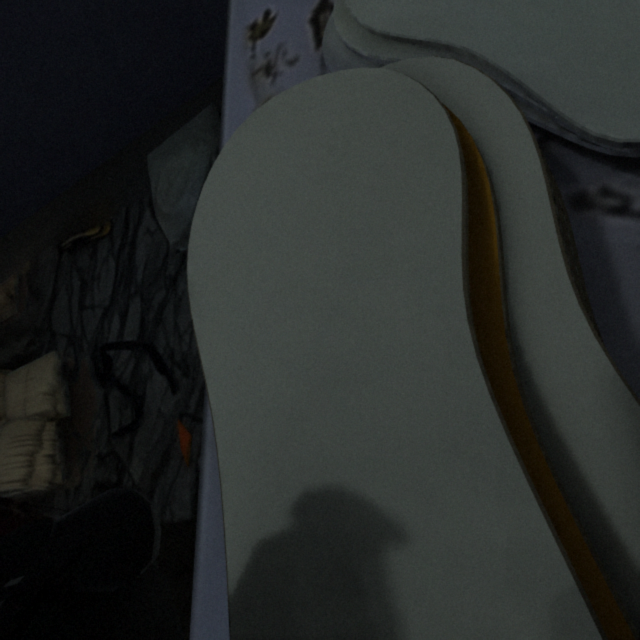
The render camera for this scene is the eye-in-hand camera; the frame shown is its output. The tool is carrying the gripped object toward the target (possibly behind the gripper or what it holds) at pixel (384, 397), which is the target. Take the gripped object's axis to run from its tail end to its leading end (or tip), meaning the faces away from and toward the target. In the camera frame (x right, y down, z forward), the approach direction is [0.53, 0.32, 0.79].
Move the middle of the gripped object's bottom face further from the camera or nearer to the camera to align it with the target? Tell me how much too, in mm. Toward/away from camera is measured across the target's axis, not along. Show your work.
Leading end at [332, 356], target at [384, 397]
Gap along the axis ≈ 20.0 mm
Pushed straight on, it lands at [375, 378]
Its miss has a component of 17.1 px further from the camera
Scale that way ≈ 3.7 px/mm
Offset = 17.1 / 3.7 = 4.6 mm
=> 4.6 mm nearer
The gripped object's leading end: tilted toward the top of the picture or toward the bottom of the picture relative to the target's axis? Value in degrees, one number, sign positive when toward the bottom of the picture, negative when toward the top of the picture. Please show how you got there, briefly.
Leading end at [332, 356]
10 mm back along its center line: [313, 333]
If it were straight, that would be at [306, 343]
The difference has a component of 12.1 px toward the top of the picture
At about 5.04 px/mm, that's 12.1 / 5.04 = 2.4 mm
Its tail end leans asin(2.4 / 10) = 14° that way, so its leading end points toward the bottom of the picture
=> 14
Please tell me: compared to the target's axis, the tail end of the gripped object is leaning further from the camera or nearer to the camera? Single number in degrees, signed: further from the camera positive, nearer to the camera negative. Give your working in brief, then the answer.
Leading end at [332, 356]
10 mm back along its center line: [313, 333]
If it were straight, that would be at [306, 343]
The difference has a component of 0.9 px nearer to the camera
At about 3.97 px/mm, that's 0.9 / 3.97 = 0.2 mm
Its tail end leans asin(0.2 / 10) = 1° that way, so its leading end points further from the camera
=> -1
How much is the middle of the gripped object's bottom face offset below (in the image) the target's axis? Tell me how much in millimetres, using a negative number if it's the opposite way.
-3.0
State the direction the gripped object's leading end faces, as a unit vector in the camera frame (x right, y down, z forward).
[0.39, 0.51, 0.76]
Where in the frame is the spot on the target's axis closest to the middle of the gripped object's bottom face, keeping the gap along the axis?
[342, 377]
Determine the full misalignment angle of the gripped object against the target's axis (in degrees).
14
